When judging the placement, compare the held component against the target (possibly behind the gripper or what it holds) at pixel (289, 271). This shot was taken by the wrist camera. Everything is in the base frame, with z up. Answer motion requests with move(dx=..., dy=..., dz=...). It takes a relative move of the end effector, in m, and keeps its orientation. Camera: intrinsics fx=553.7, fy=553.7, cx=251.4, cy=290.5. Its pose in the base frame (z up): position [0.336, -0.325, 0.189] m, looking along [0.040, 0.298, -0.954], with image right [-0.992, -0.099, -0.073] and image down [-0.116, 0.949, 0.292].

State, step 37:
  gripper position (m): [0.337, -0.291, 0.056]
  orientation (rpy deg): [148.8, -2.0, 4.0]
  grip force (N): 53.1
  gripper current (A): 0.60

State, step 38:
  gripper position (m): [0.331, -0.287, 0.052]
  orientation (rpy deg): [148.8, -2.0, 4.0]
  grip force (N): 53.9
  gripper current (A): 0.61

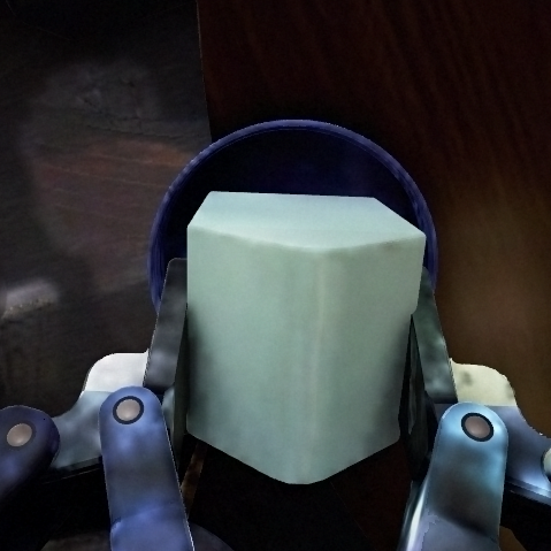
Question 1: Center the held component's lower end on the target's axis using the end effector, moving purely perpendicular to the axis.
move(dx=-0.001, dy=0.000, dz=0.000)

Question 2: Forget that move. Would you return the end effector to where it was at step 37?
move(dx=0.006, dy=-0.004, dz=0.004)
